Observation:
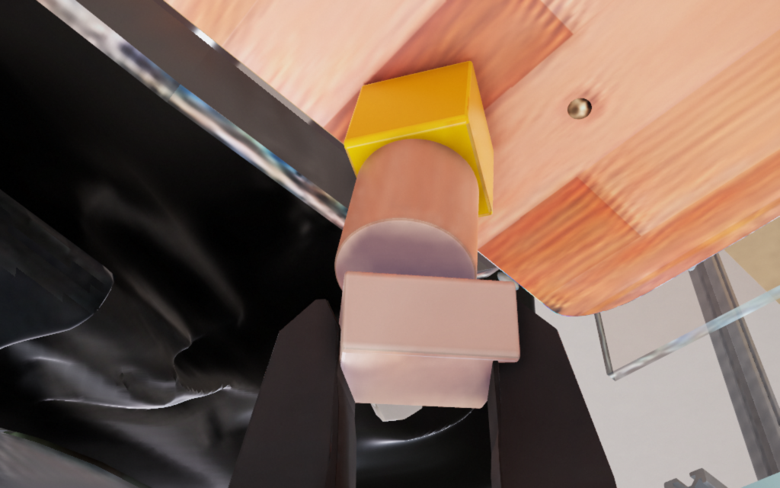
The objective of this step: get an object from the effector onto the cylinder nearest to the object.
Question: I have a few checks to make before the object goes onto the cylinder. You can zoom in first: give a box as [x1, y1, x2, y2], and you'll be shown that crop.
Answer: [250, 140, 540, 430]
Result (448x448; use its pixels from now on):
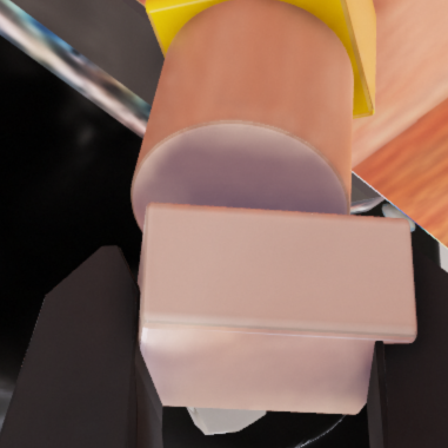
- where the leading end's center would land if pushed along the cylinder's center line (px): (266,209)
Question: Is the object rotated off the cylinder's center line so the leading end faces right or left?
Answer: left
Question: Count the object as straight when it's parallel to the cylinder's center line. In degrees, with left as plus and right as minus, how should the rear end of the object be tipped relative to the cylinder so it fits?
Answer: +7°
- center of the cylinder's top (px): (239,210)
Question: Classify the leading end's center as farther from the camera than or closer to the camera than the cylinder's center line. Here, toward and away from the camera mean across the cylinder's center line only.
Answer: closer
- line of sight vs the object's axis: 65 deg
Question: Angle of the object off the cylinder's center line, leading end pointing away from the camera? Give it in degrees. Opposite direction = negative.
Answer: -20
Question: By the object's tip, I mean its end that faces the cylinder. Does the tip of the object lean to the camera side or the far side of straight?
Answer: It leans to the camera side, by 20°.
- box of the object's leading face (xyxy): [135, 197, 410, 312]
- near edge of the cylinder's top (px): (249,122)
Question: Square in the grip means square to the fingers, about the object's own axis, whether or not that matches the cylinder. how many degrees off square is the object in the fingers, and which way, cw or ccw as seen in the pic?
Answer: 11° cw
